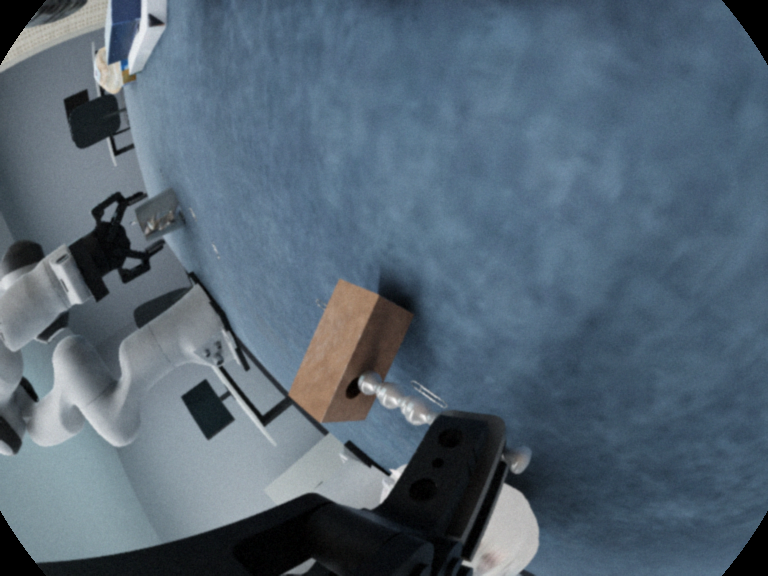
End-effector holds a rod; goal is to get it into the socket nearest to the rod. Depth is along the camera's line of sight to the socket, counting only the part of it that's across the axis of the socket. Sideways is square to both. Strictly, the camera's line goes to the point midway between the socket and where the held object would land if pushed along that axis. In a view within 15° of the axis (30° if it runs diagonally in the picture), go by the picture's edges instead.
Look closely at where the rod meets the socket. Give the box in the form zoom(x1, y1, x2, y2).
zoom(320, 300, 450, 430)
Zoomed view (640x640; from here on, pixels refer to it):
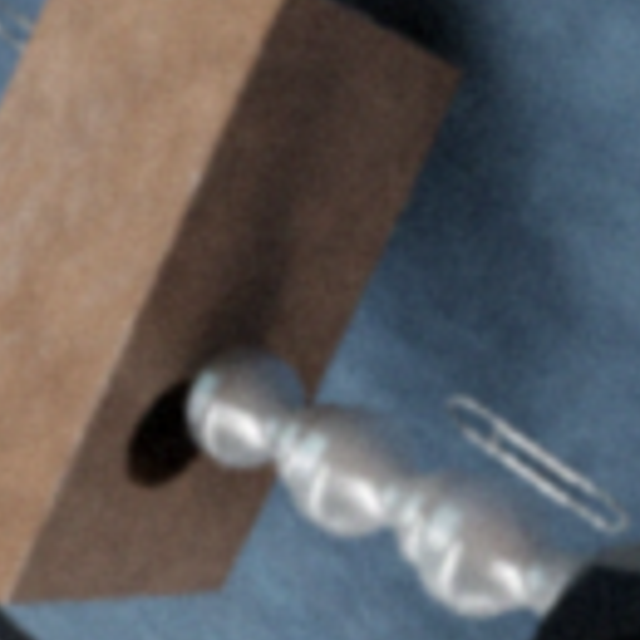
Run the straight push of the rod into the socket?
Not yet. Swing the rod's back end 18.5° away from the camera, pivoting on its leading end. Shift the rod 0.006 m down in the image and 0.002 m towards the camera. Then push it straight in.
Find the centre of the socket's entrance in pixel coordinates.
(172, 433)
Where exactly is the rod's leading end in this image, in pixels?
(232, 399)
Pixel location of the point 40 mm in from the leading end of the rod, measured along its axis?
(541, 571)
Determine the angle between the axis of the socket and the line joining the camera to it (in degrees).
57.8°
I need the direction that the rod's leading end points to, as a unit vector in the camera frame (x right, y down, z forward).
[-0.60, -0.09, 0.79]
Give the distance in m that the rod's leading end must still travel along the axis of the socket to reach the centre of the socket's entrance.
0.002 m
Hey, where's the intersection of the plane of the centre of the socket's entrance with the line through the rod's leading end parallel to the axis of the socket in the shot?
(214, 388)
